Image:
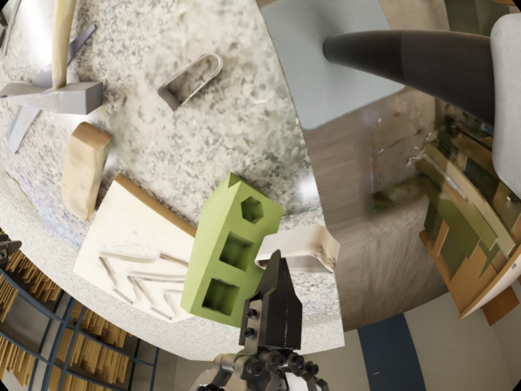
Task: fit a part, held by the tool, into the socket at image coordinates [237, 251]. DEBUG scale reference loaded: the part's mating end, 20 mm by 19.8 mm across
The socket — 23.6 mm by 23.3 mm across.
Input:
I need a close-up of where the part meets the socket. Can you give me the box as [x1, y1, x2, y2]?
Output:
[210, 170, 380, 340]
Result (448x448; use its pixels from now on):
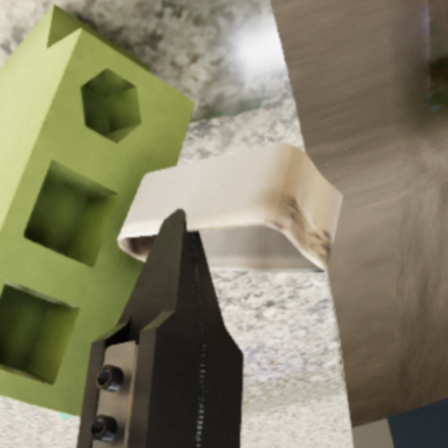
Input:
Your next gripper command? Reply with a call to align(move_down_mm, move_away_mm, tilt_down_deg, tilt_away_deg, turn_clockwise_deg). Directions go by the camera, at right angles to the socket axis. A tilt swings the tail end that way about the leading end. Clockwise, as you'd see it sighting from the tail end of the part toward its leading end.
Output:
align(-3.3, -15.5, 0, -7, -7)
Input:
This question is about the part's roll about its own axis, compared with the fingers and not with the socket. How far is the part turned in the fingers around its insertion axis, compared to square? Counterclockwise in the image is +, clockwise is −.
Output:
-7°
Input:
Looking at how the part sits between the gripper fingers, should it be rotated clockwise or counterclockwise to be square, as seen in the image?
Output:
Counterclockwise
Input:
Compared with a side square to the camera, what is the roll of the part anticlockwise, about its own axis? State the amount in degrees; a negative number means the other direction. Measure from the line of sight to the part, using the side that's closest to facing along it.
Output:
-32
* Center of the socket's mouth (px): (72, 214)
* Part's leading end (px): (137, 222)
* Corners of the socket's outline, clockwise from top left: (51, 159), (118, 193), (93, 268), (22, 236)
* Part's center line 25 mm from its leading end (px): (205, 217)
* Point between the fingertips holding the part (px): (180, 198)
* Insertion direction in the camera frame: [-0.57, 0.25, 0.79]
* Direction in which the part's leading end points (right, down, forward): [-0.66, 0.23, 0.72]
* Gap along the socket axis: 9.1 mm
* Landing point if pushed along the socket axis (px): (120, 223)
